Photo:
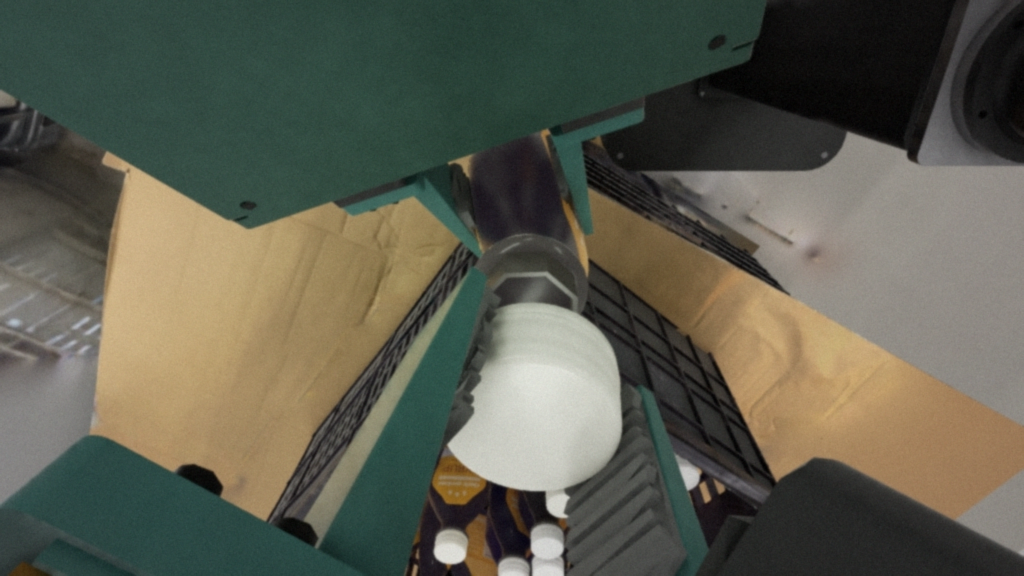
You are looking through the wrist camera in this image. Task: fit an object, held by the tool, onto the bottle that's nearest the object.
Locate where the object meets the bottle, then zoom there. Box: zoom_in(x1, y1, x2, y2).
zoom_in(360, 180, 680, 500)
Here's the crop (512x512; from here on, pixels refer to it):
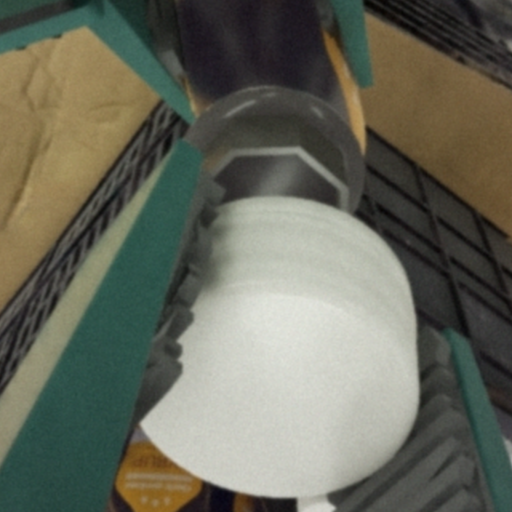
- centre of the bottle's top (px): x=269, y=219
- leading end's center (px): x=280, y=305
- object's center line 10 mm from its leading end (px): x=274, y=352
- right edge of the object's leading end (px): x=411, y=314
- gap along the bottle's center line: 37.1 mm
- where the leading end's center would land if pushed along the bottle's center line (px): x=281, y=185
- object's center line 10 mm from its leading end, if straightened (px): x=279, y=350

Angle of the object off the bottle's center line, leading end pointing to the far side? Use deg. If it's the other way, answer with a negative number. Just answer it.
-3

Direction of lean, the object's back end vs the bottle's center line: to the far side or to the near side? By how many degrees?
3° to the far side

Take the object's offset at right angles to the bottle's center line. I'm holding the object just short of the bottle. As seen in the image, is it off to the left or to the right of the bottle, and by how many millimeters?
To the right, 2.0 mm

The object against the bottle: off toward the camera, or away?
toward the camera

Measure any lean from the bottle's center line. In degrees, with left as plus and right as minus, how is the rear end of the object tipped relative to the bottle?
+4°
